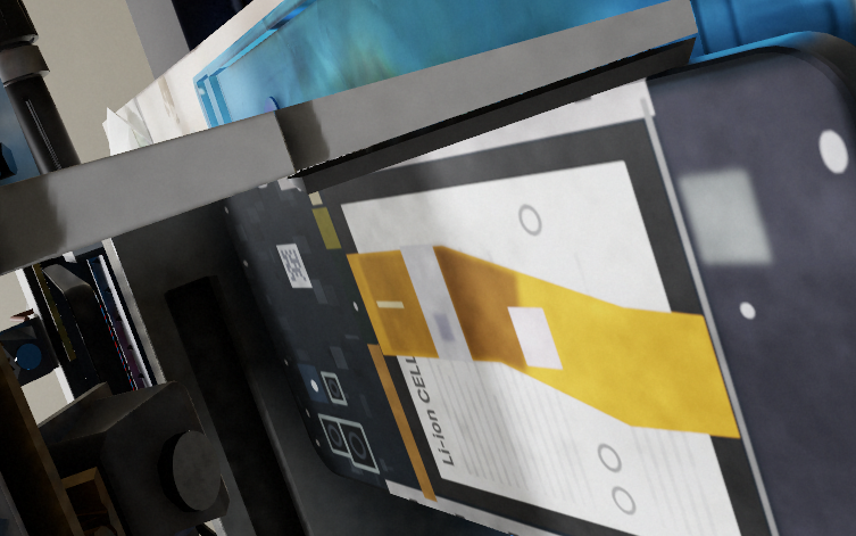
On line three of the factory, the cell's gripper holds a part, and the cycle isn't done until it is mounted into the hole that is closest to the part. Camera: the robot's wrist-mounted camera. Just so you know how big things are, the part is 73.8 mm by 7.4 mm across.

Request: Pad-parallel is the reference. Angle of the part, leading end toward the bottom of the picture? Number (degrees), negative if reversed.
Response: 0
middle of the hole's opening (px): [246, 432]
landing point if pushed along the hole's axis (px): [270, 321]
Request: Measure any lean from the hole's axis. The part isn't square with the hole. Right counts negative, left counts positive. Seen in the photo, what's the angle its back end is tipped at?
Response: -11°
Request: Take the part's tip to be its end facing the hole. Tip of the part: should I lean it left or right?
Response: Right.
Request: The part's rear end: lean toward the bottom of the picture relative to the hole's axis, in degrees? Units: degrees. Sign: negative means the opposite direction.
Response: -3
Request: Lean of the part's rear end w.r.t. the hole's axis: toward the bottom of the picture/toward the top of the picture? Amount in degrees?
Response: up, 3°
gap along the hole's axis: 11.2 mm
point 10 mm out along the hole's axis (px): [255, 441]
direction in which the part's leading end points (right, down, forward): [-0.53, 0.02, 0.85]
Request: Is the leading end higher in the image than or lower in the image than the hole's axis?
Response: higher
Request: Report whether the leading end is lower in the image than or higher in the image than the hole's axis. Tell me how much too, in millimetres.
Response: higher, 27.4 mm
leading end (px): [280, 326]
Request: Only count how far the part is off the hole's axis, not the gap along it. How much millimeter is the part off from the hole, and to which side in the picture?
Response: 6.1 mm to the right
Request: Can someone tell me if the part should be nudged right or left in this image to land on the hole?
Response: It should be nudged left.
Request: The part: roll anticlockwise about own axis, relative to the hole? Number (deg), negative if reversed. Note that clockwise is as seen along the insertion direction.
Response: 1
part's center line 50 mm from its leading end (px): [385, 334]
